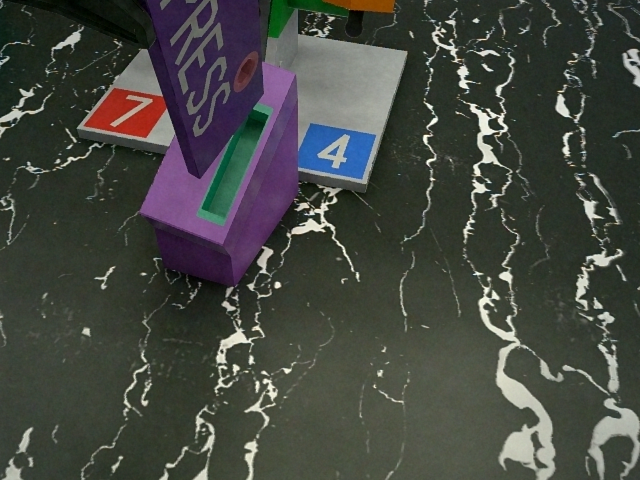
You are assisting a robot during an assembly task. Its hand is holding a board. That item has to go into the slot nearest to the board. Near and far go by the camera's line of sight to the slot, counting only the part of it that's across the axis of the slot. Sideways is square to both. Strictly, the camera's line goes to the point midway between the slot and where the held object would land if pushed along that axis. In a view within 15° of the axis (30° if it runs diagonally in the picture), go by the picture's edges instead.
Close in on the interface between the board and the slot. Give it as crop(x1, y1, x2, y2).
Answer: crop(70, 0, 460, 390)
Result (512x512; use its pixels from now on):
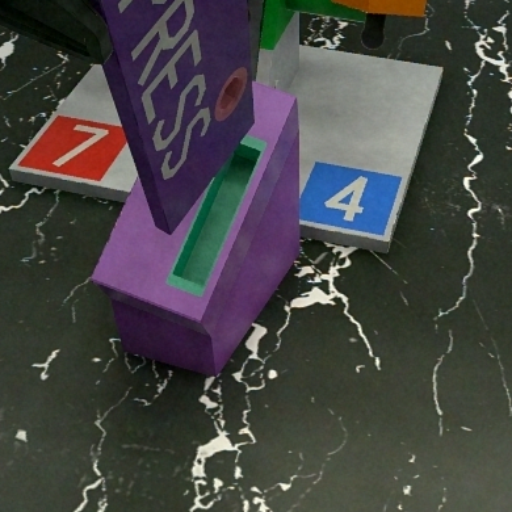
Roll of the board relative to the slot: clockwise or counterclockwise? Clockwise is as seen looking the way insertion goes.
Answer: clockwise
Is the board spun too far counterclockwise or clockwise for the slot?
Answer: Clockwise
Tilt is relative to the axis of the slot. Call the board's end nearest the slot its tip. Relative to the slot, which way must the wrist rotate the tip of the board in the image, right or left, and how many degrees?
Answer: Right, 5 degrees
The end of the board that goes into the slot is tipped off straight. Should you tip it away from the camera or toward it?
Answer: away
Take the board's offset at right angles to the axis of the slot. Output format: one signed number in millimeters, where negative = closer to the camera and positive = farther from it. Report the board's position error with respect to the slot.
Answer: 1.4
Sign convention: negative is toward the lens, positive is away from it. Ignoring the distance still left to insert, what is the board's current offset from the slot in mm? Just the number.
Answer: 1.4
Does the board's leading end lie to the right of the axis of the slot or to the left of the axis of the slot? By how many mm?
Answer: 1.2 mm right
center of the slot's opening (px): (217, 211)
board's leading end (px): (206, 173)
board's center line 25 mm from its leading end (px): (198, 131)
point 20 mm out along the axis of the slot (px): (210, 193)
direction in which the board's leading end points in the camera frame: [-0.05, 0.33, 0.94]
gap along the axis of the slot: 33.6 mm
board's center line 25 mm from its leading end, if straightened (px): (194, 142)
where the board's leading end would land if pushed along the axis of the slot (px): (219, 207)
